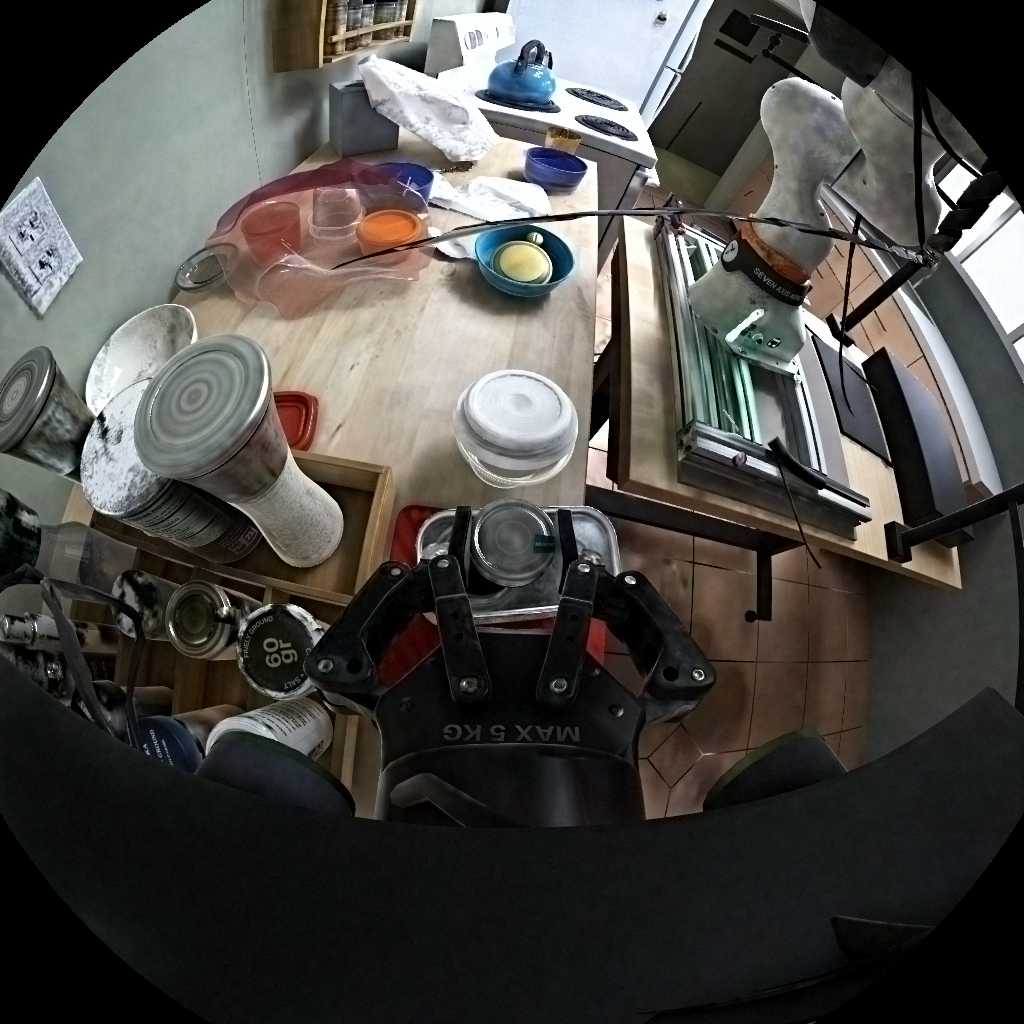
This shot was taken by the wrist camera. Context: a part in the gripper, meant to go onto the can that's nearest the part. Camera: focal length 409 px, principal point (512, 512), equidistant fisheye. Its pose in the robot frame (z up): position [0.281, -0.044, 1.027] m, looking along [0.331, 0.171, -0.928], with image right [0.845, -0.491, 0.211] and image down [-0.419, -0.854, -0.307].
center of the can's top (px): (481, 558)
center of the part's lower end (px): (511, 546)
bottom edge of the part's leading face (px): (511, 587)
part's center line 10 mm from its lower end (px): (513, 539)
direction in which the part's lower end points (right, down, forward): [-0.09, 0.43, 0.90]

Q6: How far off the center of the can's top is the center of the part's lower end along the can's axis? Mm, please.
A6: Hard to tell when looking along the axis: roughly 0 to 20 mm. A side view would settle it.
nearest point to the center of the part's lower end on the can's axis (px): (482, 556)
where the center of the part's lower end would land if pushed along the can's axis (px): (508, 549)
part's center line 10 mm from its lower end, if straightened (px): (515, 542)

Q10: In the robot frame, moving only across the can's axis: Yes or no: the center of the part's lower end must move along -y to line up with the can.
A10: no

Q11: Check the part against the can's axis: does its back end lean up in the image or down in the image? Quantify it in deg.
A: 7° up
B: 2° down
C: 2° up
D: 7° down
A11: A

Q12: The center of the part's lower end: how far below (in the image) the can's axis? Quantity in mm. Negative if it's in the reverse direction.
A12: -6

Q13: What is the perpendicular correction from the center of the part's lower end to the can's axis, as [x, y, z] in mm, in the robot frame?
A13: [-15.3, 2.5, 0.0]

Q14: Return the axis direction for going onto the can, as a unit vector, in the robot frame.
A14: [0.00, 0.00, -1.00]

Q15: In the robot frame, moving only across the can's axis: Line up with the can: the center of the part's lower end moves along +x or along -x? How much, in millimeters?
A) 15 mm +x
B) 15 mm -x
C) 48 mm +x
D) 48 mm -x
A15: B

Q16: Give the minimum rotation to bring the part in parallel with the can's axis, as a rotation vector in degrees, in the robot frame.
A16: [10, 2, 0]
